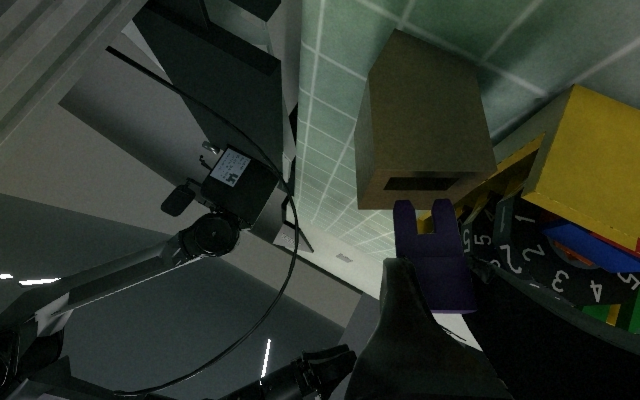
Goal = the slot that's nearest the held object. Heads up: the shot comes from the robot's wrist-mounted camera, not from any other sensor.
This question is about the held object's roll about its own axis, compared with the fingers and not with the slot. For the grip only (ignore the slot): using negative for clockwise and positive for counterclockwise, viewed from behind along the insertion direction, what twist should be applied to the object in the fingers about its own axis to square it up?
-9°

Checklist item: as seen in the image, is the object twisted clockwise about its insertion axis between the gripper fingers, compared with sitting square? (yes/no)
No

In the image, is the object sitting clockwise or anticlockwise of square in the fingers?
anticlockwise

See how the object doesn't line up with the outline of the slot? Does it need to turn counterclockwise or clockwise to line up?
clockwise

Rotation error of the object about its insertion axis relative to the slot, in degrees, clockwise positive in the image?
-9

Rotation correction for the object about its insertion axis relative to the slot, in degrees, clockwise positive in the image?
+9

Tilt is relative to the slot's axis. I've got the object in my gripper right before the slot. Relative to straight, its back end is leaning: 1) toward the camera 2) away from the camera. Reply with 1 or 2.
1

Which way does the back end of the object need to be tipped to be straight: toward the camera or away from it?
The back end needs to be tipped away from the camera.

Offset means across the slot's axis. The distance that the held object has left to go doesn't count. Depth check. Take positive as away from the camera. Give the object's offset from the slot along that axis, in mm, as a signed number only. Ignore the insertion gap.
+6

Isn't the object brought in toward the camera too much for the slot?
No

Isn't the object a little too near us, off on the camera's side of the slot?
No
